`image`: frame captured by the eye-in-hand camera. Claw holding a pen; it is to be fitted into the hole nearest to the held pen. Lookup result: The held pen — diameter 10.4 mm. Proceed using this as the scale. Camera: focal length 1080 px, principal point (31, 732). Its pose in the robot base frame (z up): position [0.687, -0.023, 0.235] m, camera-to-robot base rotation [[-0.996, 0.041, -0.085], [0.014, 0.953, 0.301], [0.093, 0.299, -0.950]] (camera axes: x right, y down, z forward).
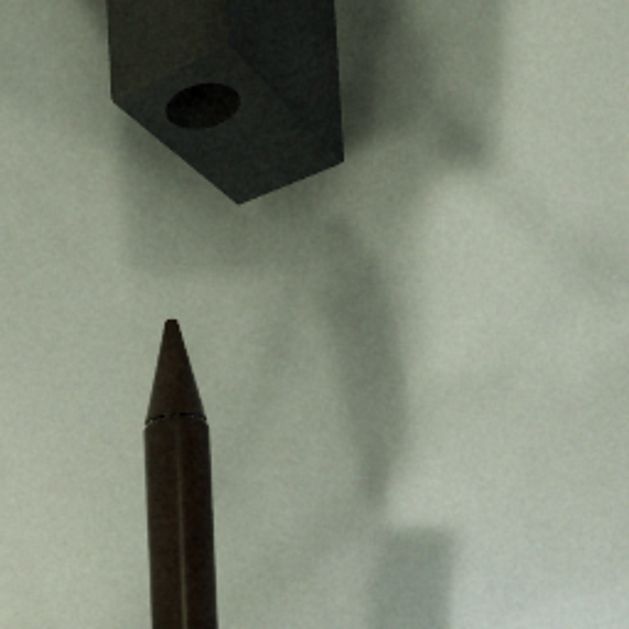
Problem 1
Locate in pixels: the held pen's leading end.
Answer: (171, 320)
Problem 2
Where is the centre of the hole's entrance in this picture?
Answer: (202, 106)
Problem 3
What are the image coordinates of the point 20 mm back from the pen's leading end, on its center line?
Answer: (176, 447)
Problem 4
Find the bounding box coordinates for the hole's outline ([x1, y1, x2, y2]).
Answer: [165, 82, 240, 129]
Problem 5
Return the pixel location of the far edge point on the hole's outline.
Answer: (203, 128)
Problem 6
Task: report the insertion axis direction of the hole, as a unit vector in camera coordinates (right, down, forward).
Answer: [-0.04, -1.00, 0.04]
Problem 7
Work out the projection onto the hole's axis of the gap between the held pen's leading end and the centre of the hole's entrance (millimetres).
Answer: 33.9
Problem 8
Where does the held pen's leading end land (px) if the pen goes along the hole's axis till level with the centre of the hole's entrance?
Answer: (160, 110)
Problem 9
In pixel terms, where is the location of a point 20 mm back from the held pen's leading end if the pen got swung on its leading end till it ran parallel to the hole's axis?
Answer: (177, 446)
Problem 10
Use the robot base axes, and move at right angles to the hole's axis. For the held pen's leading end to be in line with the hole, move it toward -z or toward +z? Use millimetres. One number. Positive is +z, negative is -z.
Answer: 0.8
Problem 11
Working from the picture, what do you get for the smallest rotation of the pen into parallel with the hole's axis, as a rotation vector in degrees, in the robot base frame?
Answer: [1, 0, 0]
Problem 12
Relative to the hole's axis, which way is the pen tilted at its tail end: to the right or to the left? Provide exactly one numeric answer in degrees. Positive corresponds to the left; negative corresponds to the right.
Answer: 0.5
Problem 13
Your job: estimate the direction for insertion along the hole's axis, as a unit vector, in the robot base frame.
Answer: [0.00, -0.94, -0.34]
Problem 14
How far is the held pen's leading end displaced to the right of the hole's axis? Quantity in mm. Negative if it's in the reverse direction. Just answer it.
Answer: -6.6
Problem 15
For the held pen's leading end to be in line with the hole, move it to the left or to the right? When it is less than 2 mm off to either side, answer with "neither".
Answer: right
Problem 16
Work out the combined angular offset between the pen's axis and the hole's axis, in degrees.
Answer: 1.2
